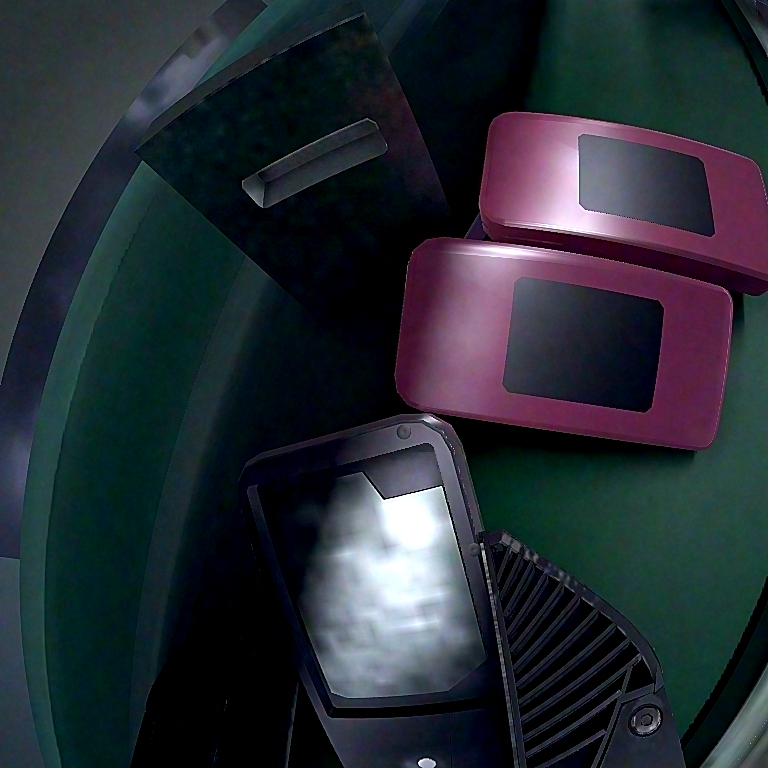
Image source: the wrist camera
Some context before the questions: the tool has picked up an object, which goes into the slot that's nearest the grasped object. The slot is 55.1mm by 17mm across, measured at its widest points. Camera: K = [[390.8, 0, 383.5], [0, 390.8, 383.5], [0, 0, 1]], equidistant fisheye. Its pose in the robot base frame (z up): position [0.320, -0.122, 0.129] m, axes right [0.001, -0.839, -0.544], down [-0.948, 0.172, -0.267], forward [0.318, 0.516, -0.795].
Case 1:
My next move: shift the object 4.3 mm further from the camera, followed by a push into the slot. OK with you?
No. That move goes the wrong way. Swing the object's back end 8° to the left and 15° nearer to the camera, pivoting on its leading end. Twist it 5° anticlockwise, as seen from its back end. Shift the object 4.3 mm nearer to the camera. Then push it straight in.
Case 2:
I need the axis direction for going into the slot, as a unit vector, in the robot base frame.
[0.98, 0.18, 0.00]
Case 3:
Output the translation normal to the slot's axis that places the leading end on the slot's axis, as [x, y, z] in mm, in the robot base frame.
[0.4, -2.3, 3.6]
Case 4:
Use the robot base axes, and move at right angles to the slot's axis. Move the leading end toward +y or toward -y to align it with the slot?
-y
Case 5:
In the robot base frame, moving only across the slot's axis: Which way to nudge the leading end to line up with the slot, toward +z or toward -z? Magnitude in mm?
+z, 3.6 mm
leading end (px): (334, 433)
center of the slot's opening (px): (312, 164)
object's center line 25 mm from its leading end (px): (363, 537)
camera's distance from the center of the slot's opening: 15.1 cm
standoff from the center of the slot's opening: 99.2 mm
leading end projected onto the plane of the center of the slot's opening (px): (313, 173)
